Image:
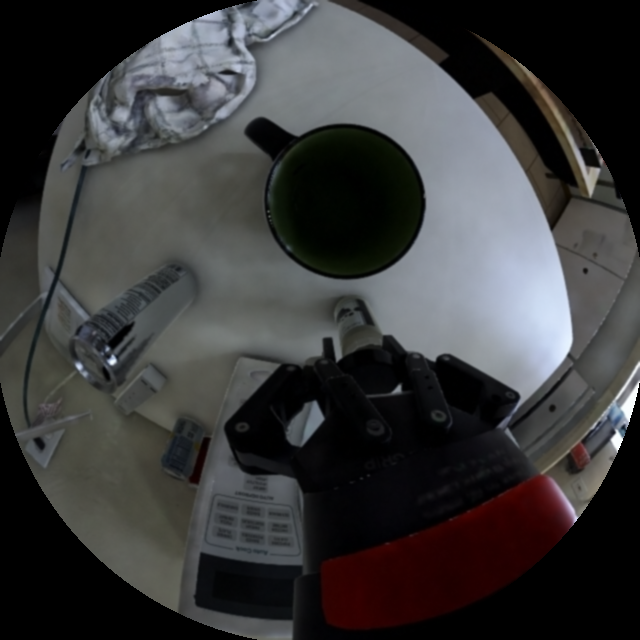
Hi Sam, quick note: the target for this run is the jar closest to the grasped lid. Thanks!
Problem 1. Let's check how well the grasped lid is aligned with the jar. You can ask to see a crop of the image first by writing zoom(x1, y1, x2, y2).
zoom(290, 290, 440, 440)
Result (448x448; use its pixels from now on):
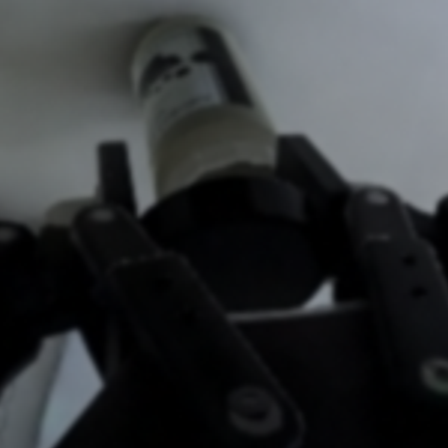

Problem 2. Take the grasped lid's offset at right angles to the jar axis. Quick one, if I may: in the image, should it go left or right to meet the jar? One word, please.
right

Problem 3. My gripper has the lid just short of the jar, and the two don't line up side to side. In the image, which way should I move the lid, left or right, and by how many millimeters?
Right, 5.1 mm

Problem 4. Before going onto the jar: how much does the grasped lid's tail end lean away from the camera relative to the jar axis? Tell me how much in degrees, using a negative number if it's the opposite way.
+7

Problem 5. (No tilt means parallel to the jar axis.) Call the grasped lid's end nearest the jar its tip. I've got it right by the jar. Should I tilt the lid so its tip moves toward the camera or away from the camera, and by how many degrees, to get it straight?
Tip away from the camera, 7°

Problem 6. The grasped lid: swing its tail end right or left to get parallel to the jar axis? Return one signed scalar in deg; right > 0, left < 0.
+3

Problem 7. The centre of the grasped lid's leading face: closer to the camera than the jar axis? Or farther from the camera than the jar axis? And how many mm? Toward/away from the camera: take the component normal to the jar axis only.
21.6 mm closer
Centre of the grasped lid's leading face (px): (222, 244)
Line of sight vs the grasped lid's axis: 52 degrees
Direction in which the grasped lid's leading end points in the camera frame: [-0.03, -0.61, 0.79]
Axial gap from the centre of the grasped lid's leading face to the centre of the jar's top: 32.1 mm
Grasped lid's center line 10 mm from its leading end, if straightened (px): (231, 276)
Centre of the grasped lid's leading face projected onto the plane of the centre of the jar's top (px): (199, 160)
